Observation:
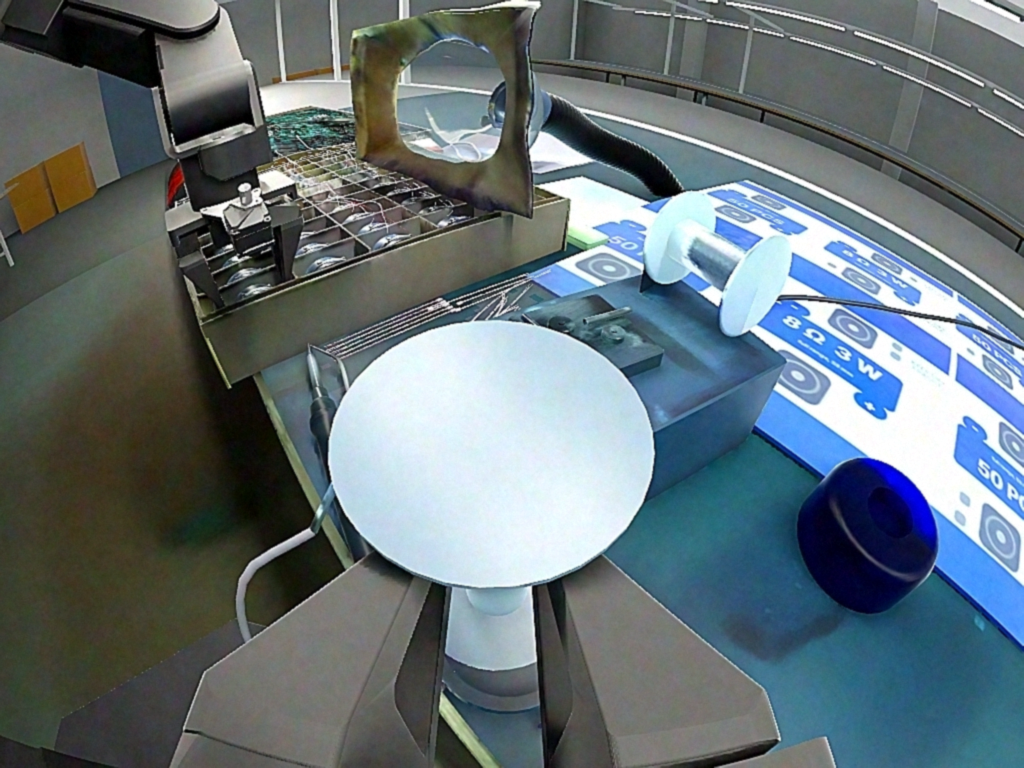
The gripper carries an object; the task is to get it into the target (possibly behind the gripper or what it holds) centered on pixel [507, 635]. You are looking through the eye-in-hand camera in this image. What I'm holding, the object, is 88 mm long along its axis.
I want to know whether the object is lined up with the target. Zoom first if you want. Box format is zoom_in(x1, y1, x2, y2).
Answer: zoom_in(150, 238, 680, 768)
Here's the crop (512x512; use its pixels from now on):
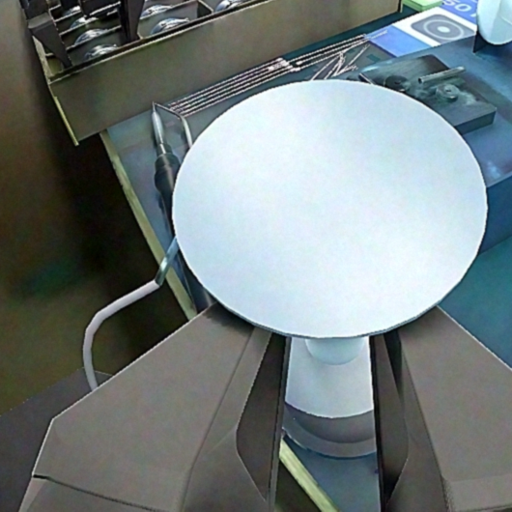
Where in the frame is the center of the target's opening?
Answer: [345, 384]
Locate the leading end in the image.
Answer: [335, 338]
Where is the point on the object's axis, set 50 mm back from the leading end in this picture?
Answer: [334, 278]
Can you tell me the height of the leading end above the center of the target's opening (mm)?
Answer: 79.5 mm
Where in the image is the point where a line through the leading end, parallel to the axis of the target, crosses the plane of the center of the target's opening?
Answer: [334, 395]
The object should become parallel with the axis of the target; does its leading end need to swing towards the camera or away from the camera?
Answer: towards
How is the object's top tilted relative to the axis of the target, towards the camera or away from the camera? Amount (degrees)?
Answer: towards, 4.6°
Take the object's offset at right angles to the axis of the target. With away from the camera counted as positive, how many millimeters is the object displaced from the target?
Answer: -6.6 mm
